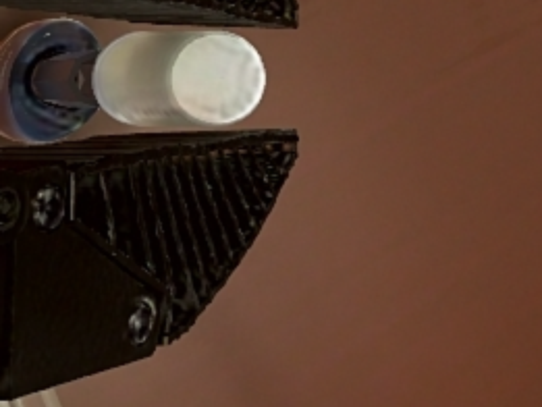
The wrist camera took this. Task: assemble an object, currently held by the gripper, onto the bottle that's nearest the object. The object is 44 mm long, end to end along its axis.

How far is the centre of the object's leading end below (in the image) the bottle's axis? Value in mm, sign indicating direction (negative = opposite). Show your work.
Leading end at [143, 78], bottle at [100, 78]
Gap along the axis ≈ 52.8 mm
Pushed straight on, it lands at [79, 80]
Its miss has a component of 2.0 px toward the bottom of the picture
Scale that way ≈ 4.51 px/mm
Offset = 2.0 / 4.51 = 0.4 mm
Final answer: 0.4
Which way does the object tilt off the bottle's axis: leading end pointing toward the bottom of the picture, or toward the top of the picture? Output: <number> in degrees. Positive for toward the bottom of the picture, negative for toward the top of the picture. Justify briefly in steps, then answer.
Leading end at [143, 78]
30 mm back along its center line: [192, 78]
If it were straight, that would be at [193, 76]
The difference has a component of 1.7 px toward the bottom of the picture
At about 6.14 px/mm, that's 1.7 / 6.14 = 0.3 mm
Its rear end leans asin(0.3 / 30) = 1° that way, so its leading end points toward the top of the picture
Final answer: -1
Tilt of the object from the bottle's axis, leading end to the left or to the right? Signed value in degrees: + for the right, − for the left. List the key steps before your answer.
Leading end at [143, 78]
30 mm back along its center line: [192, 78]
If it were straight, that would be at [193, 76]
The difference has a component of 1.0 px to the left
At about 6.4 px/mm, that's 1.0 / 6.4 = 0.2 mm
Its rear end leans asin(0.2 / 30) = 0° that way
Final answer: 0
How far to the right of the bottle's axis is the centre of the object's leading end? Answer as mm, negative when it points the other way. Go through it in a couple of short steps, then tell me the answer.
Leading end at [143, 78], bottle at [100, 78]
Gap along the axis ≈ 52.8 mm
Pushed straight on, it lands at [79, 80]
Its miss has a component of 21.4 px to the left
Scale that way ≈ 4.96 px/mm
Offset = 21.4 / 4.96 = 4.3 mm
Final answer: -4.3
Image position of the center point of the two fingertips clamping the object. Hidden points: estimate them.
[227, 78]
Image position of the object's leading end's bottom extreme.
[142, 125]
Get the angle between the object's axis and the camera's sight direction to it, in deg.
14 deg
